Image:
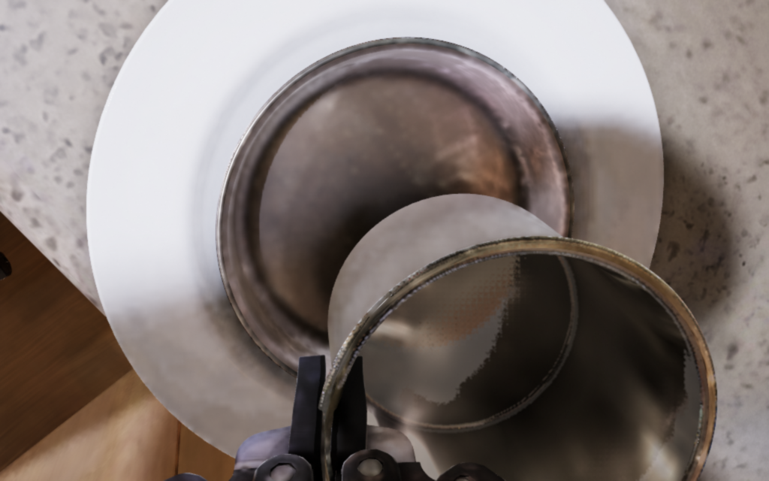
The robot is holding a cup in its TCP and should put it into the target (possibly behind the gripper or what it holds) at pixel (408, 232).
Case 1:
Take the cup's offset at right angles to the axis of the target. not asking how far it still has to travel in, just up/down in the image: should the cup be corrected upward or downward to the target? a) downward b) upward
b
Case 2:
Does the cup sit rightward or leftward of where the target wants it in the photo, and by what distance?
Rightward, 15 mm
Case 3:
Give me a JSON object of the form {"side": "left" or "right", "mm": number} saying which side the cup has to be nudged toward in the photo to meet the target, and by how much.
{"side": "left", "mm": 15}
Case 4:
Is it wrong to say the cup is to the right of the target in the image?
No
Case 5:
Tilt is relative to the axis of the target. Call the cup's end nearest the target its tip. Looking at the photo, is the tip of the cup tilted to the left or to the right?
To the right.
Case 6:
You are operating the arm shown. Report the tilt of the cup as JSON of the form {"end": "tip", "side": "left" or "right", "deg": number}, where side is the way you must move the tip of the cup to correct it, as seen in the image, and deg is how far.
{"end": "tip", "side": "left", "deg": 9}
